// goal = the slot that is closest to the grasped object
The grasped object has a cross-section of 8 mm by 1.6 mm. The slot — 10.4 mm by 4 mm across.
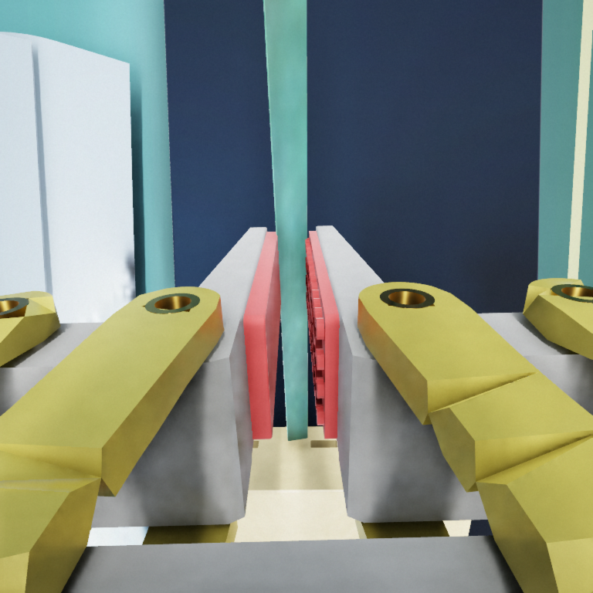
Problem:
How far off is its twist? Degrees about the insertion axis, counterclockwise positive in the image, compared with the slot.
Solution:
+9.8

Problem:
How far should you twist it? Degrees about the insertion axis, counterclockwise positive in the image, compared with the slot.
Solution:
-9.8

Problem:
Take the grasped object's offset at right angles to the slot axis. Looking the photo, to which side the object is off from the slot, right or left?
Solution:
Left

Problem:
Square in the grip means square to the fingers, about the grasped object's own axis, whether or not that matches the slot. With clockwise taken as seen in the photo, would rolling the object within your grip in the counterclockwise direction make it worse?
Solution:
Yes

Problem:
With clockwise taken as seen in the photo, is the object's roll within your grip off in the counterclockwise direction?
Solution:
Yes

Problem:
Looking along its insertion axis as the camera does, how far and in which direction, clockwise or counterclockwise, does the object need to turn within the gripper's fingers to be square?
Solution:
It needs to turn 8.2° clockwise in the fingers.

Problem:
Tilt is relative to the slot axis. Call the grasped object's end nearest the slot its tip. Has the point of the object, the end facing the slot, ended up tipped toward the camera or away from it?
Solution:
Away from it
